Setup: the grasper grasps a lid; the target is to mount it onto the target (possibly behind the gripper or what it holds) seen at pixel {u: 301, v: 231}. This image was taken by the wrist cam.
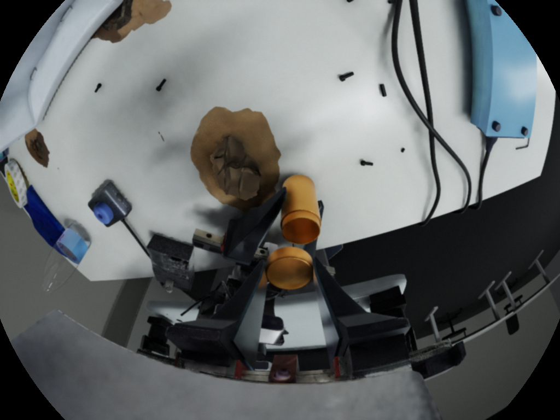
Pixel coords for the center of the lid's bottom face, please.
[289, 264]
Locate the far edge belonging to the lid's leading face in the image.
[290, 280]
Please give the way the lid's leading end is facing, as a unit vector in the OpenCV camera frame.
[0.04, -0.47, 0.88]
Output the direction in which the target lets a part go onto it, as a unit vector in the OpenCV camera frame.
[0.04, -0.64, 0.76]
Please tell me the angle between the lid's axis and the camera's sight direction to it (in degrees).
43.0°
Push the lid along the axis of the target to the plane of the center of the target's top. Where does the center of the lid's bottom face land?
[289, 236]
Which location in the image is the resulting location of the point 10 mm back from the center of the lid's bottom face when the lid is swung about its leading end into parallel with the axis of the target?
[289, 276]
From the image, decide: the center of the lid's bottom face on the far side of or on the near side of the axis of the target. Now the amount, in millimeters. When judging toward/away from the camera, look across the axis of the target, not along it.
far side, 4.8 mm
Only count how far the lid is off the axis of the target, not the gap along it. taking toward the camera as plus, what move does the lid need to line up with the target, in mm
+4.8 mm
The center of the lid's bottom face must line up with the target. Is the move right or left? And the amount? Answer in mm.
right, 9.1 mm
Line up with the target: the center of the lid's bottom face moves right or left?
right
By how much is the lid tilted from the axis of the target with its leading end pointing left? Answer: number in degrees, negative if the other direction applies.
+0.7
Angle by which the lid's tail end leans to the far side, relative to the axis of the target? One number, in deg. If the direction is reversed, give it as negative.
-12.2
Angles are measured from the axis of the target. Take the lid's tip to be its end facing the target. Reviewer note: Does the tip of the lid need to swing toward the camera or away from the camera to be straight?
The tip needs to swing 12.2° toward the camera.
